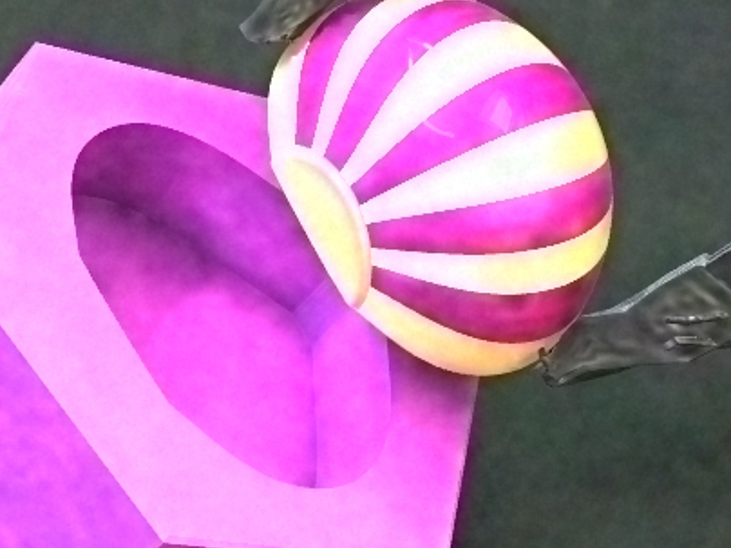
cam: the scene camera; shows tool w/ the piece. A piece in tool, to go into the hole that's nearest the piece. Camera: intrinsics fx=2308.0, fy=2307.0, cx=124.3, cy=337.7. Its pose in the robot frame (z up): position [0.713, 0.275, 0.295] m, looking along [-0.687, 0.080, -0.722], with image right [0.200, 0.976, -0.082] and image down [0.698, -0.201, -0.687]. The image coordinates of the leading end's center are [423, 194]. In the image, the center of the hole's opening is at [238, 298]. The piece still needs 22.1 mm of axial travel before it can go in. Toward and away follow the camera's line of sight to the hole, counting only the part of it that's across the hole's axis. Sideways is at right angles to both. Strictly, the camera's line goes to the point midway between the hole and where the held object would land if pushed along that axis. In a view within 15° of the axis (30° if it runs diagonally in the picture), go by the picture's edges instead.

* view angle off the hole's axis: 52.0°
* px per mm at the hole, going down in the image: 7.1
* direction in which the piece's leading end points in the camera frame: [-0.36, 0.39, 0.85]
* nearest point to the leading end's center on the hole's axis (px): [330, 206]
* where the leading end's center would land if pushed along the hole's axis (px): [330, 282]
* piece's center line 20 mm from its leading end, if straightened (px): [514, 107]
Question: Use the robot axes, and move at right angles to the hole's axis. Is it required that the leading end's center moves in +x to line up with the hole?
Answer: yes
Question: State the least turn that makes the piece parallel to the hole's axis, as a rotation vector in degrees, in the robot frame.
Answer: [-11, -9, 9]
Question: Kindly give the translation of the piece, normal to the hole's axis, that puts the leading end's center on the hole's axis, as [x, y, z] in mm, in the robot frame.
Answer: [8.3, -15.5, 9.3]
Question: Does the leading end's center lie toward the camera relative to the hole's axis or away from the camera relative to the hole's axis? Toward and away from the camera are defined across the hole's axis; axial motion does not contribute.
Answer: away
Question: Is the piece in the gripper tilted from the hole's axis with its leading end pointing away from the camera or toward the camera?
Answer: away
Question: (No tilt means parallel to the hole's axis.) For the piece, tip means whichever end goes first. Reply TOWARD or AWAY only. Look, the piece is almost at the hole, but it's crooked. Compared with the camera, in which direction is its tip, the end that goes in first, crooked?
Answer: AWAY
